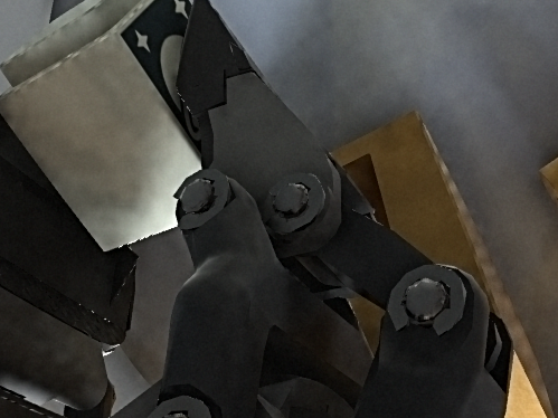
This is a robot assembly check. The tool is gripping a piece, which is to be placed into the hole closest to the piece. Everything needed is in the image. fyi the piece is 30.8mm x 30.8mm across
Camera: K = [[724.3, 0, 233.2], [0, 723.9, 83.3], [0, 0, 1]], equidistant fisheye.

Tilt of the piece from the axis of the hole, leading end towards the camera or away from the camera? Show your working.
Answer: Leading end at x=188, y=185
30 mm back along its center line: x=103, y=63
If it were straight, that would be at x=102, y=68
The difference has a component of 4.1 px away from the camera
At about 1.34 px/mm, that's 4.1 / 1.34 = 3.1 mm
Its back end leans asin(3.1 / 30) = 6° that way, so its leading end points towards the camera
Final answer: Towards
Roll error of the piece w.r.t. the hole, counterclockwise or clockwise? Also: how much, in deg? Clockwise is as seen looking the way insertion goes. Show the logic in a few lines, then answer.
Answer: Across its leading end, its midline runs from x=131, y=208 to x=252, y=159
Matched to the hole, that would run from x=127, y=216 to x=254, y=151
So it's rolled about 12° clockwise
Final answer: Clockwise, 12 degrees
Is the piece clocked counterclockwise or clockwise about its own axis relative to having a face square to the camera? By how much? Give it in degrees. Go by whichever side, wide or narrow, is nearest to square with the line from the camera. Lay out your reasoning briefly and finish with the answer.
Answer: Across its leading end, its midline runs from x=131, y=208 to x=252, y=159
Square to the camera, that would run from x=126, y=229 to x=251, y=141
So it's rolled about 34° clockwise
Final answer: Clockwise, 34 degrees
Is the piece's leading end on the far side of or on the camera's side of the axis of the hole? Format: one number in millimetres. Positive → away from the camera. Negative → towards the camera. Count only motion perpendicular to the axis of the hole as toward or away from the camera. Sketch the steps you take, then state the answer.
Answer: Leading end at x=188, y=185, hole at x=311, y=225
Gap along the axis ≈ 25.2 mm
Pushed straight in, it lands at x=251, y=268
Its miss has a component of 0.0 px towards the camera
Scale that way ≈ 2.57 px/mm
Offset = 0.0 / 2.57 = 0.0 mm
Final answer: 0.0
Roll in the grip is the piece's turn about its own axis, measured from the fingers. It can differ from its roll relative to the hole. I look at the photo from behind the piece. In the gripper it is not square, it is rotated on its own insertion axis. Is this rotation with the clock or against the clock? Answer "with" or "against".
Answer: with
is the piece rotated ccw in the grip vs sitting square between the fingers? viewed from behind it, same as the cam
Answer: no
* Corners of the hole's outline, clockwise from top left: x=246, y=212, x=369, y=152, x=393, y=241, x=245, y=306
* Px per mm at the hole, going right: 4.6
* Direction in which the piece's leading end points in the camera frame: [0.52, 0.81, 0.26]
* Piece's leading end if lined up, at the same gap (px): x=253, y=139
